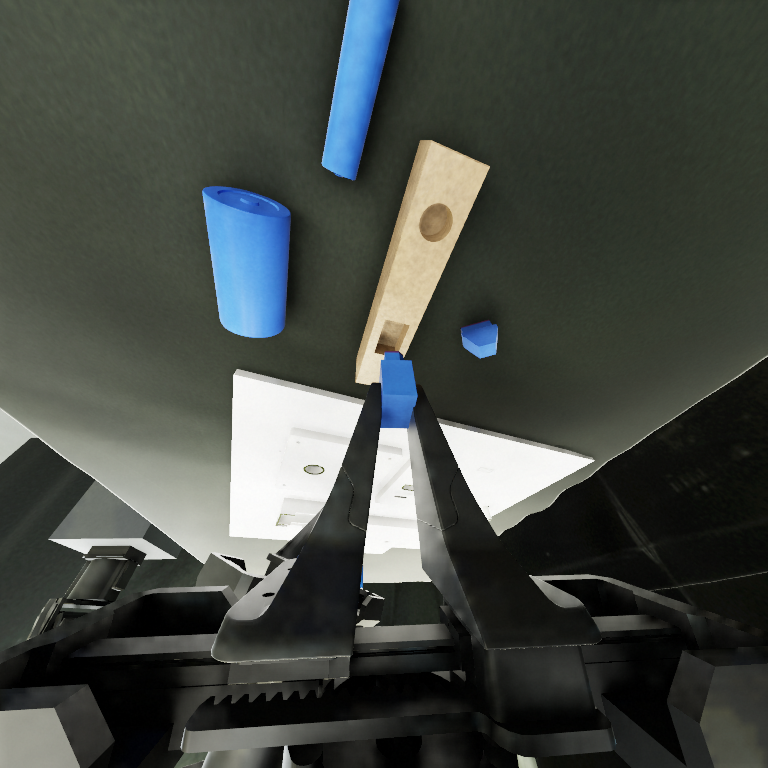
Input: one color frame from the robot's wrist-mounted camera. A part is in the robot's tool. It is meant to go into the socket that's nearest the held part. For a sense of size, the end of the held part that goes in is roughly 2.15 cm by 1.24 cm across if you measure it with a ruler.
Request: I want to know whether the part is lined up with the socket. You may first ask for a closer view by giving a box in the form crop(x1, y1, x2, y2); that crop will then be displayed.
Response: crop(300, 230, 480, 410)
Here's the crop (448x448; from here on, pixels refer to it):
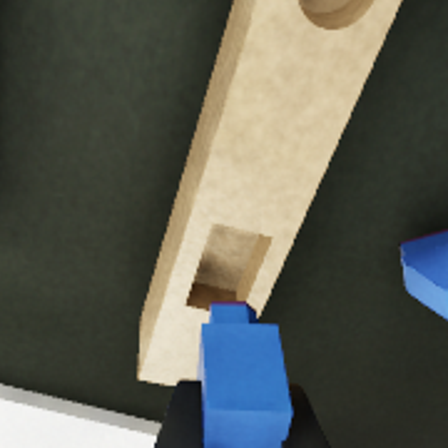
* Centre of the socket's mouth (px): (227, 273)
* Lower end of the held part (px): (229, 336)
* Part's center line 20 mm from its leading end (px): (237, 421)
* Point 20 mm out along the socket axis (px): (233, 328)
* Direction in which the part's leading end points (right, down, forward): [-0.04, -0.73, 0.68]
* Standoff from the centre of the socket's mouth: 32 mm
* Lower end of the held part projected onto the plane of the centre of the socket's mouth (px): (219, 244)
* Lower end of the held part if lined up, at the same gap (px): (237, 367)
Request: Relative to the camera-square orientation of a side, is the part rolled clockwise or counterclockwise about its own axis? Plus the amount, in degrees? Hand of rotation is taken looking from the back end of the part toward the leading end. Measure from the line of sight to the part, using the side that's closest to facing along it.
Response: Clockwise, 9 degrees
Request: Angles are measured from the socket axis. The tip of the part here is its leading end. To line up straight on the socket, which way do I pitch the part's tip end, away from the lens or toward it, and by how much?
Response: Away from the lens, 3°
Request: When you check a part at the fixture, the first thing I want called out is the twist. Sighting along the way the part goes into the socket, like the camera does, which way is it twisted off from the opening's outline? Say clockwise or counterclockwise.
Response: counterclockwise
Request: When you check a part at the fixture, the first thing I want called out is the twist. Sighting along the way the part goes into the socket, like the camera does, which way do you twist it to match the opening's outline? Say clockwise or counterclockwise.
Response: clockwise
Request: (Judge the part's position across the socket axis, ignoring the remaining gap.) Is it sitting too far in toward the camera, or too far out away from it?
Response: Too far in toward the camera
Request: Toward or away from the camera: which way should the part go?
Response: Away from the camera
